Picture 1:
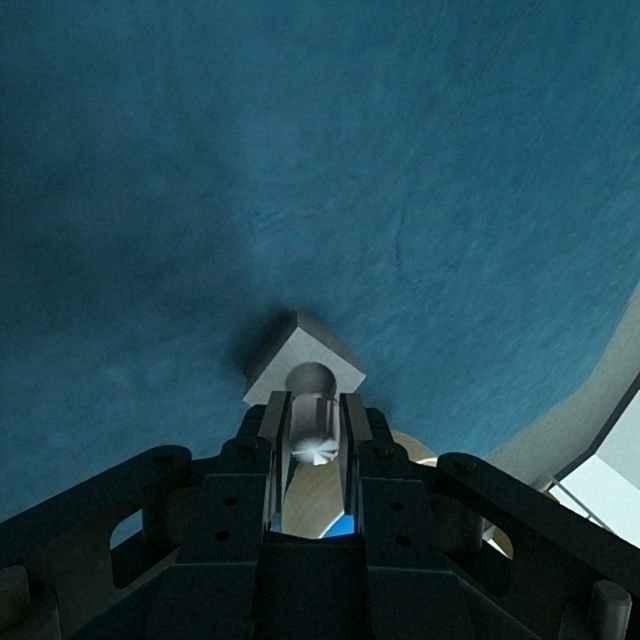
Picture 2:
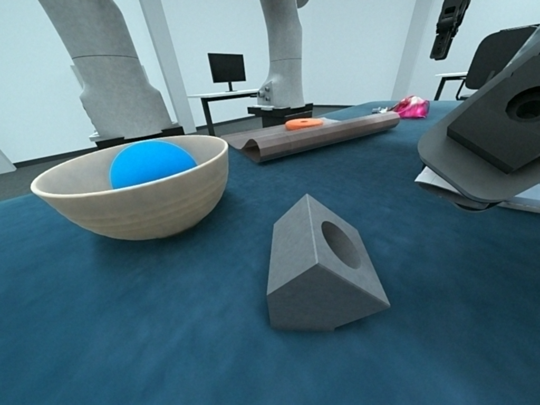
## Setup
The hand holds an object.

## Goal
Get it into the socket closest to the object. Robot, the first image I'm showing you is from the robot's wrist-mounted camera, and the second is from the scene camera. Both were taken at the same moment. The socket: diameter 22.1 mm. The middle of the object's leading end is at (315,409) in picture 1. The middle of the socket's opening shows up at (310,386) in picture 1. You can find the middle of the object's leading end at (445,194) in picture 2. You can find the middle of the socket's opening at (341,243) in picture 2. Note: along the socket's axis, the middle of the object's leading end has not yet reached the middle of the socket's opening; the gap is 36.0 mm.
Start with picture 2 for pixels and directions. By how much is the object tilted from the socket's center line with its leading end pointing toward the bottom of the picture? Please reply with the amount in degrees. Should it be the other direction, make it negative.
22
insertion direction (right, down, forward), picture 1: [-0.05, -0.20, 0.98]
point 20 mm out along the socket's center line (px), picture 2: (385,214)
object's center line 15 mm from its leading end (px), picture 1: (314,443)
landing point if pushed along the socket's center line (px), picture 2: (347,253)
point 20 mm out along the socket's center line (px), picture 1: (312,404)
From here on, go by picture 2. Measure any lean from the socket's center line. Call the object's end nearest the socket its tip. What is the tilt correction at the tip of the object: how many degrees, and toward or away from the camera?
7° away from the camera
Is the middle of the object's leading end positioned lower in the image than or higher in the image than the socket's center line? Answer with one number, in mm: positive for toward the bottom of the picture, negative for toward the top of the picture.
4.6
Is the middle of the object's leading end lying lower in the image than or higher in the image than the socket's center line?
lower
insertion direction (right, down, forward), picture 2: [-0.59, 0.63, 0.50]
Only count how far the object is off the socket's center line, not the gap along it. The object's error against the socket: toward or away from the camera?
Toward
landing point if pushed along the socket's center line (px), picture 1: (311,376)
